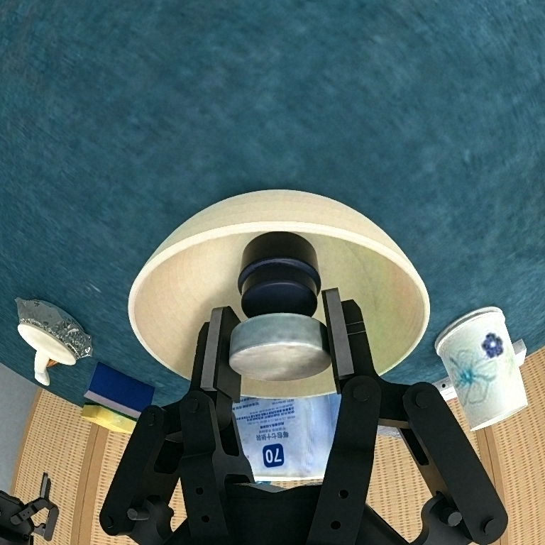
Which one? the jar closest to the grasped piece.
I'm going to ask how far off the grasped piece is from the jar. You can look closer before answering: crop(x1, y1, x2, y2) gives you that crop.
crop(200, 230, 350, 380)
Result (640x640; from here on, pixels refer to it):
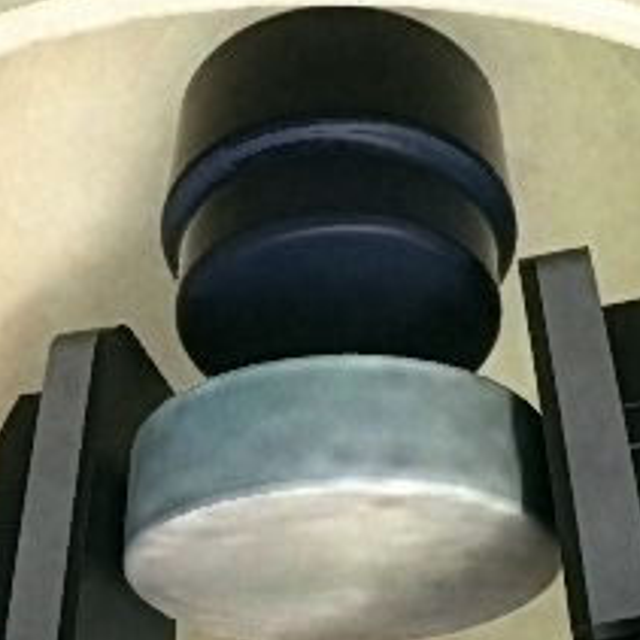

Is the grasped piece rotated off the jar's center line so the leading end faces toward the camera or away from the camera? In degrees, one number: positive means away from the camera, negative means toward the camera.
-4

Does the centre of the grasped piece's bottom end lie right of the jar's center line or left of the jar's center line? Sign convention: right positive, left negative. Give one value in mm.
0.5
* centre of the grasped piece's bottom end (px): (342, 462)
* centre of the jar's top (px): (337, 338)
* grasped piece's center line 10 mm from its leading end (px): (344, 558)
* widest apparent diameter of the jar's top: 323 px
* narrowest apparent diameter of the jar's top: 196 px
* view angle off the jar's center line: 52 deg
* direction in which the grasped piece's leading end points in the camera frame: [-0.01, -0.75, 0.66]
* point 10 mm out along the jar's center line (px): (336, 418)
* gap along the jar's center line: 15.3 mm
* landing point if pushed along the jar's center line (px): (343, 336)
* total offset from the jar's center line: 0.6 mm
